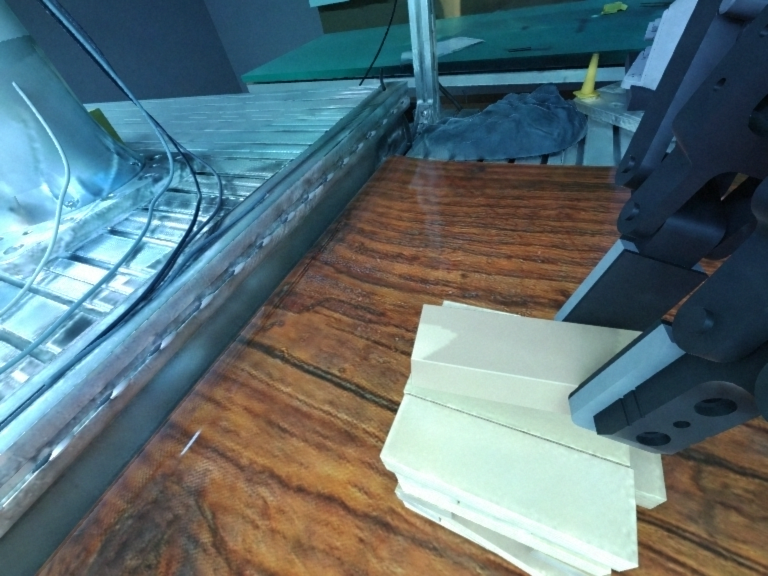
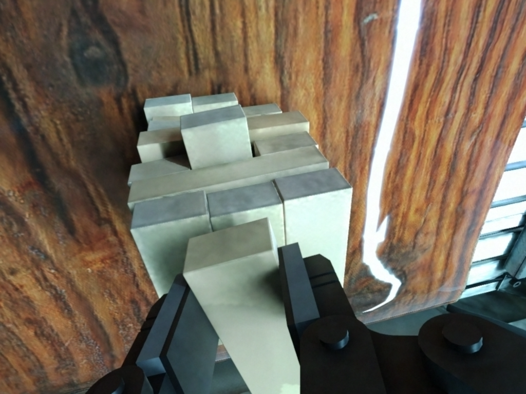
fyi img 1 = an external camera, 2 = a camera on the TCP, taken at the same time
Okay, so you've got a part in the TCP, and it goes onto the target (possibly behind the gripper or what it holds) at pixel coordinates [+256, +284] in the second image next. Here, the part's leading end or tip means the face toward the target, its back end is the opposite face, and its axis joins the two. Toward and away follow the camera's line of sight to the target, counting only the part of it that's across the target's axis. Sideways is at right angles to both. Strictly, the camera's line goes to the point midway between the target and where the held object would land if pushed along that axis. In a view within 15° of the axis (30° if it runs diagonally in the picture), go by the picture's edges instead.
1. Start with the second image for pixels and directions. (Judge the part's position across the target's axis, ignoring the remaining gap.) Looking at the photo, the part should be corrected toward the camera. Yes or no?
No
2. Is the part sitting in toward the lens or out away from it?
in
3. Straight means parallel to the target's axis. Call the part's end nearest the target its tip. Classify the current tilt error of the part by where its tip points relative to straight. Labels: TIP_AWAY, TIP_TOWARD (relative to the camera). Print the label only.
TIP_AWAY
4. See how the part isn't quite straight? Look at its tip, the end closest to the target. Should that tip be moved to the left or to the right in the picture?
Left
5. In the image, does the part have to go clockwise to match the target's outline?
Yes.
